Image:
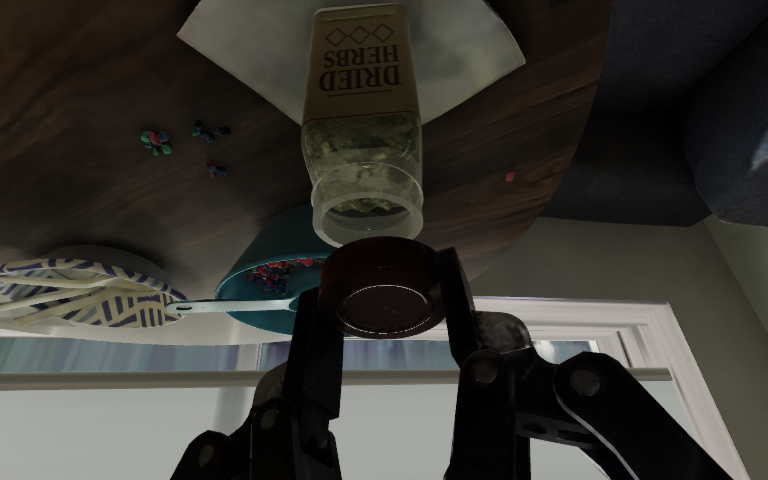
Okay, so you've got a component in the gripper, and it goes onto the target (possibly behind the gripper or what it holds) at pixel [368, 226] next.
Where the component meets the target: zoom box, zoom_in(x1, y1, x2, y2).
zoom_in(250, 110, 510, 370)
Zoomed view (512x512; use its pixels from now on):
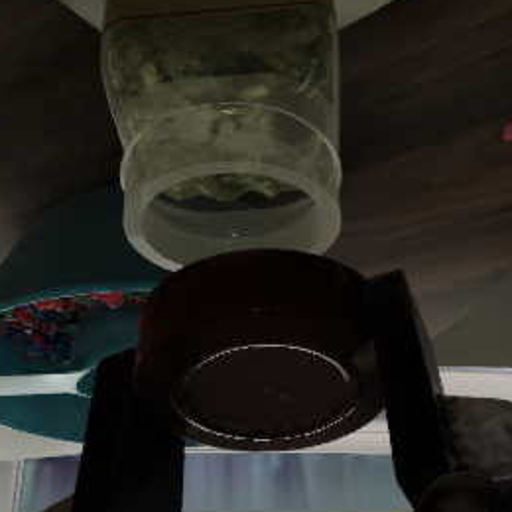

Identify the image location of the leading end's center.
[264, 332]

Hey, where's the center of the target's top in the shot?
[232, 228]

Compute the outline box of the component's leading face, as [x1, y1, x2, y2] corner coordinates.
[138, 246, 388, 399]

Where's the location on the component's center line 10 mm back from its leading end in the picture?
[265, 380]

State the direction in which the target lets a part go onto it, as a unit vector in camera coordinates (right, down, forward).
[-0.04, -0.86, 0.51]

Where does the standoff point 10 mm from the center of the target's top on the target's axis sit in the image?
[233, 278]

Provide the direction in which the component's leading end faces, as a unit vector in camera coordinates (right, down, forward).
[-0.03, -0.74, 0.68]

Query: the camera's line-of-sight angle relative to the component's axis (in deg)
53.5

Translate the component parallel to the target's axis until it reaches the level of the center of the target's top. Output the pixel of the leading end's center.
[261, 263]

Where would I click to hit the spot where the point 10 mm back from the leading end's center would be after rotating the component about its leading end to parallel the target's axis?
[266, 385]

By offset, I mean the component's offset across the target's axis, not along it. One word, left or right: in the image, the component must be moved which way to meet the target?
left

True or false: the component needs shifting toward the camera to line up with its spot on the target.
True

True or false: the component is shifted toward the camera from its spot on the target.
False

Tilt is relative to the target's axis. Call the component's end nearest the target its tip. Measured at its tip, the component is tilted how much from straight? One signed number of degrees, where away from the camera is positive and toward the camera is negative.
+11.7°

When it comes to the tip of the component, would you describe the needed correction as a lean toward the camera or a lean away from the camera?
Toward
